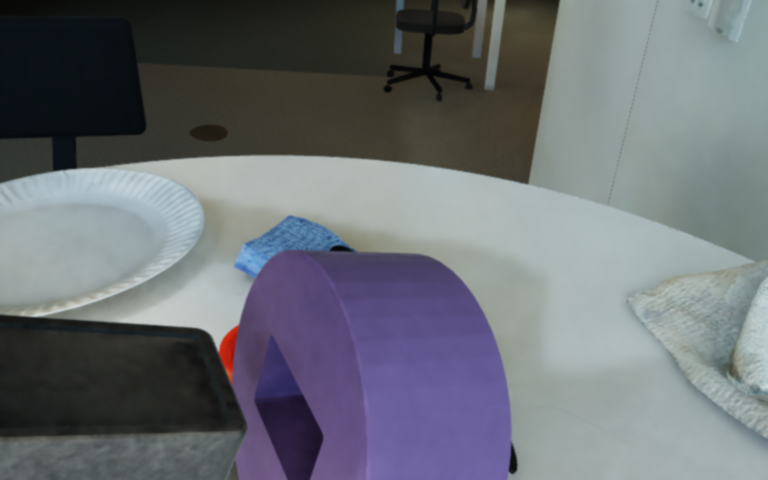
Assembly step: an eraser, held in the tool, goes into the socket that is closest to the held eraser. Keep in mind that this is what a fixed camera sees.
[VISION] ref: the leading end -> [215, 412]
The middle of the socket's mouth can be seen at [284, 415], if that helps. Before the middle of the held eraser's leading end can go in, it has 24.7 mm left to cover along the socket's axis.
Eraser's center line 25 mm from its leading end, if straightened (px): [131, 420]
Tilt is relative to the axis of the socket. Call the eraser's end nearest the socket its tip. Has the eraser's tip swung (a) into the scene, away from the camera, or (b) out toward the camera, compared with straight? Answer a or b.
a
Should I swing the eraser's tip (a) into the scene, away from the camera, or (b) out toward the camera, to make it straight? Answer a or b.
b
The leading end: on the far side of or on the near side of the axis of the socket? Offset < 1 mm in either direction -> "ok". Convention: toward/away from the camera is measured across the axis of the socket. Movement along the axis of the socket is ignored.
Near side
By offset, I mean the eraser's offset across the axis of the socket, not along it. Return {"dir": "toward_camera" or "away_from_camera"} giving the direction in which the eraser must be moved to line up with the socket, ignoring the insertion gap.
{"dir": "away_from_camera"}
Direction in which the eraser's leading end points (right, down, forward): [0.81, 0.14, 0.58]
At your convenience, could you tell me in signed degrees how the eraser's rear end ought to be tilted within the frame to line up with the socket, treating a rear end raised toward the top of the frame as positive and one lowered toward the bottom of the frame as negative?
-5°
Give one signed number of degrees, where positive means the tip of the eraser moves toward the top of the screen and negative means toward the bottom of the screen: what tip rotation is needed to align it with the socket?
5
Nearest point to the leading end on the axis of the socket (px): [212, 424]
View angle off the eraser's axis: 68°
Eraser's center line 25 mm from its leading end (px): [133, 412]
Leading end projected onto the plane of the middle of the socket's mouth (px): [288, 404]
